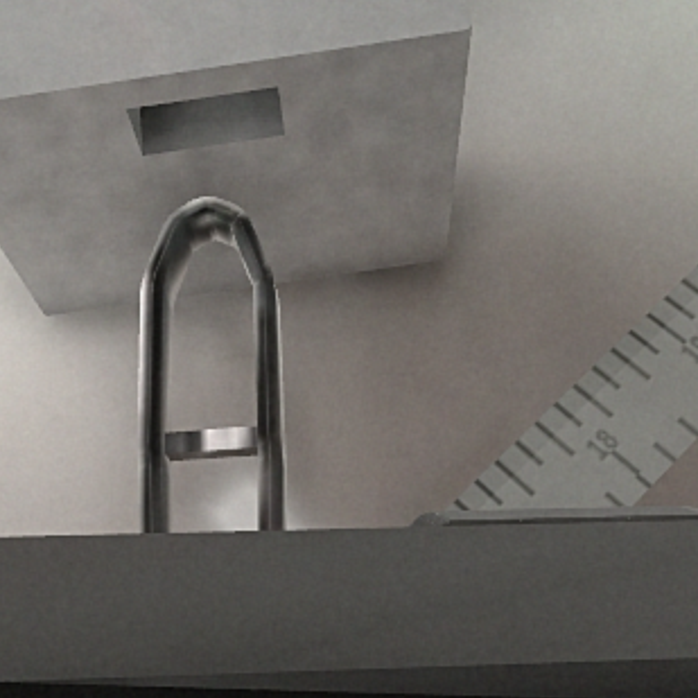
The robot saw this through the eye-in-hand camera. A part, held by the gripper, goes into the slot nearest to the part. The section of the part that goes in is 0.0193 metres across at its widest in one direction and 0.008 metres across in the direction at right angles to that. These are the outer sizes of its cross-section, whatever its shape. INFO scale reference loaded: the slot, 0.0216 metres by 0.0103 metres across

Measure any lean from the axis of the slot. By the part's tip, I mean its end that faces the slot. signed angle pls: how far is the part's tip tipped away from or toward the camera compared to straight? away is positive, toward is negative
-5°
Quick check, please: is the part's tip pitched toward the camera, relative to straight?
Yes
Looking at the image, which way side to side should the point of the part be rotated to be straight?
Left
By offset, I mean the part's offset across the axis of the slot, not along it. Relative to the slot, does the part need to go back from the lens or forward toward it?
Forward toward the lens, 12.1 mm.
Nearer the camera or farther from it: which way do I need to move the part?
Nearer the camera.
